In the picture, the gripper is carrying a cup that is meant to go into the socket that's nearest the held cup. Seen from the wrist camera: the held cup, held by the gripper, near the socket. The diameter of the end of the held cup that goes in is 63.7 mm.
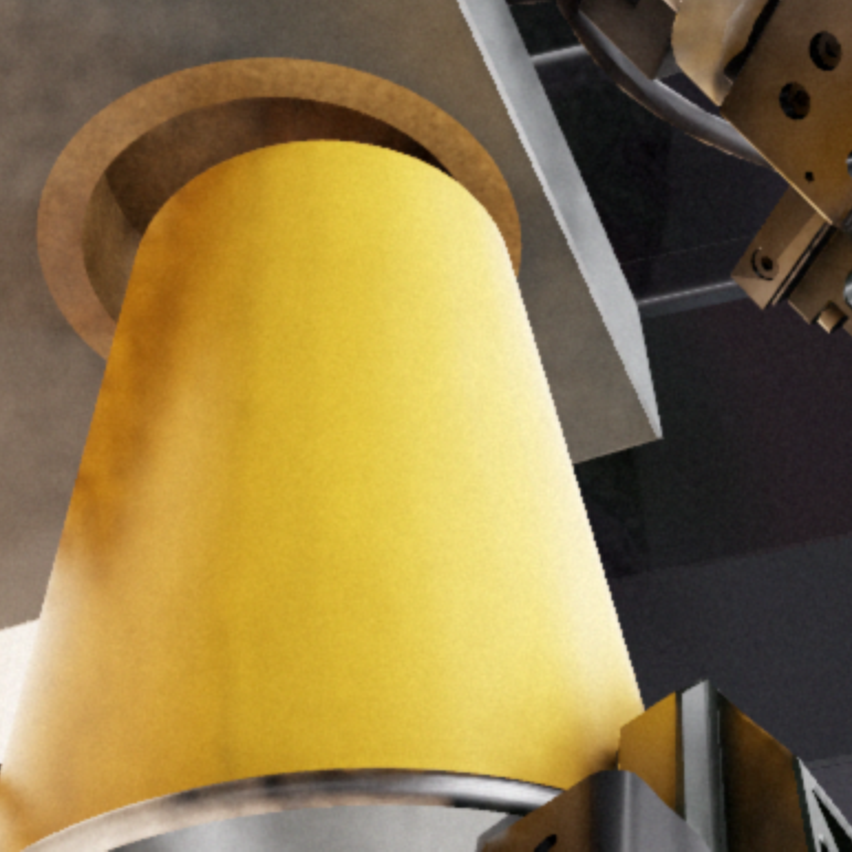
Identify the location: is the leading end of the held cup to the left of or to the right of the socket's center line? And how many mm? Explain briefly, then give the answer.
Leading end at (324, 280), socket at (283, 258)
Gap along the axis ≈ 8.8 mm
Pushed straight in, it lands at (325, 244)
Its miss has a component of 41.3 px to the right
Scale that way ≈ 6.16 px/mm
Offset = 41.3 / 6.16 = 6.7 mm
Answer: Right, 6.7 mm

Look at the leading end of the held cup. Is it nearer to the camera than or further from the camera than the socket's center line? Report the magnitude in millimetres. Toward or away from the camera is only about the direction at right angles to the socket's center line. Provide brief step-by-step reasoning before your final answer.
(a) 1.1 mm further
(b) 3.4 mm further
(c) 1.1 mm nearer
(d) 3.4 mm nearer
Leading end at (324, 280), socket at (283, 258)
Gap along the axis ≈ 8.8 mm
Pushed straight in, it lands at (325, 244)
Its miss has a component of 15.6 px nearer to the camera
Scale that way ≈ 4.59 px/mm
Offset = 15.6 / 4.59 = 3.4 mm
Answer: d

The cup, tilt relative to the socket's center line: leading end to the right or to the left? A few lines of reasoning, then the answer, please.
Leading end at (324, 280)
50 mm back along its center line: (329, 529)
If it were straight, that would be at (319, 528)
The difference has a component of 10.4 px to the right
At about 7.41 px/mm, that's 10.4 / 7.41 = 1.4 mm
Its tail end leans asin(1.4 / 50) = 2° that way, so its leading end points to the left
Answer: Left
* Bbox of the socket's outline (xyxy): [81, 97, 478, 392]
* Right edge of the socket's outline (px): (478, 266)
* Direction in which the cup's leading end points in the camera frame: [-0.10, -0.70, 0.71]
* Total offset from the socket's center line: 7.5 mm
